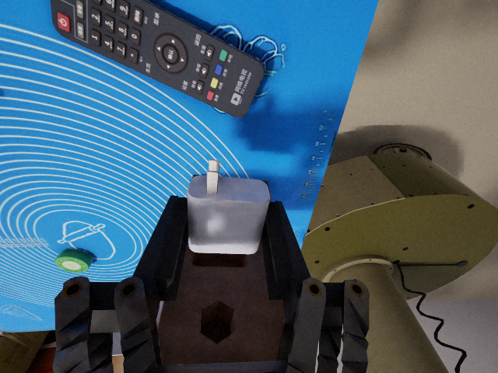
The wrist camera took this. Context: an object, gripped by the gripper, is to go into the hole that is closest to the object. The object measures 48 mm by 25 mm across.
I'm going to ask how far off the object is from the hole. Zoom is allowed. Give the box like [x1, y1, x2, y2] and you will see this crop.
[110, 140, 340, 370]
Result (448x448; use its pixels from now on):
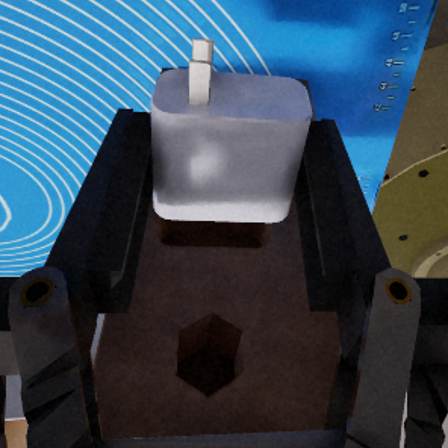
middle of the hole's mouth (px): [215, 219]
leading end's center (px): [223, 193]
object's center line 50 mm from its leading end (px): [234, 80]
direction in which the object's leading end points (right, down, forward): [-0.13, 0.82, 0.56]
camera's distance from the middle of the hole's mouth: 19.1 cm
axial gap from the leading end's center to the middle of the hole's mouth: 31.6 mm
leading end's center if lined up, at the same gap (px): [221, 172]
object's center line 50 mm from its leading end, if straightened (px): [237, 88]
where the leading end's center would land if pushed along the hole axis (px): [216, 240]
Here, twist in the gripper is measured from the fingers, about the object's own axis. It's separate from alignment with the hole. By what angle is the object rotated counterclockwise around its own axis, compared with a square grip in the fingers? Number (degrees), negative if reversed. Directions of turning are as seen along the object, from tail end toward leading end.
0
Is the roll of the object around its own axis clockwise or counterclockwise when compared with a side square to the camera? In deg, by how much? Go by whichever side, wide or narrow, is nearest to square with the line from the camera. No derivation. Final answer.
counterclockwise, 3°
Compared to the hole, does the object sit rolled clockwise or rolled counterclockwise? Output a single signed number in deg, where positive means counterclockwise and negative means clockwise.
0
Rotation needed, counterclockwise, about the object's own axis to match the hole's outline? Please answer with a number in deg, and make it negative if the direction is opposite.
0
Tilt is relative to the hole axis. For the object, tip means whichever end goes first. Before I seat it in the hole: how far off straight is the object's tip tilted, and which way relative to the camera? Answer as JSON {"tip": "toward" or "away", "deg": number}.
{"tip": "toward", "deg": 4}
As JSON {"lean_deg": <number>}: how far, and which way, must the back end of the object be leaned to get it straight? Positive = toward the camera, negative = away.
{"lean_deg": 4}
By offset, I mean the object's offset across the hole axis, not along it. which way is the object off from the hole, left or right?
right
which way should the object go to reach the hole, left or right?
left
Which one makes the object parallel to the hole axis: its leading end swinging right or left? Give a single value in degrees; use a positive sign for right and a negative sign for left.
-1
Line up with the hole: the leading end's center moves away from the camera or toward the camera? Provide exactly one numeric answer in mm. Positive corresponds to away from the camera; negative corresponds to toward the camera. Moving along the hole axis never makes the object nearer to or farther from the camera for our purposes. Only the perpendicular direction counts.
10.0
